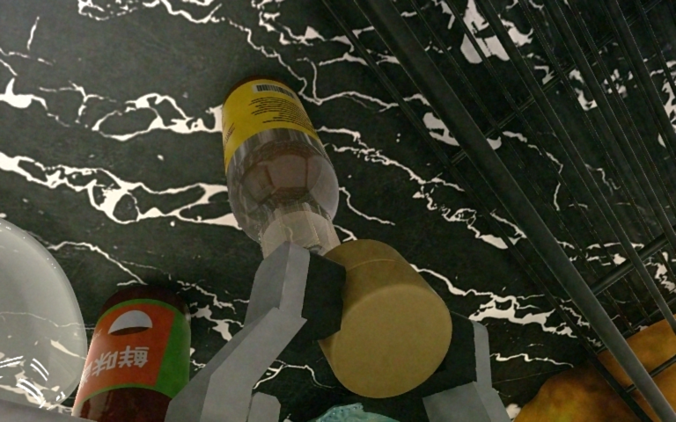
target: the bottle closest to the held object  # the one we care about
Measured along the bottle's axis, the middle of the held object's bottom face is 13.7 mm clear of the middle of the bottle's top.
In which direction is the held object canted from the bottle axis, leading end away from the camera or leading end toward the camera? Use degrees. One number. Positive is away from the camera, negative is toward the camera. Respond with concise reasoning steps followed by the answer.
Leading end at (356,290)
20 mm back along its center line: (384,330)
If it were straight, that would be at (377,341)
The difference has a component of 7.3 px toward the camera
At about 3.24 px/mm, that's 7.3 / 3.24 = 2.3 mm
Its tail end leans asin(2.3 / 20) = 7° that way, so its leading end points away from the camera
Answer: 7
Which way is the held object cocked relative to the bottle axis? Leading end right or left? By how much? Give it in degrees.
left, 7°
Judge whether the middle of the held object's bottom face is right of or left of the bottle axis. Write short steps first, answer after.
Leading end at (356,290), bottle at (308,275)
Gap along the axis ≈ 13.7 mm
Pushed straight on, it lands at (345,262)
Its miss has a component of 39.8 px right
Scale that way ≈ 3.54 px/mm
Offset = 39.8 / 3.54 = 11.2 mm
Answer: right
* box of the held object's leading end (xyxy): [302, 238, 408, 339]
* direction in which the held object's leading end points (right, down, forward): [-0.28, -0.33, 0.90]
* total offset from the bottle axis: 11.3 mm
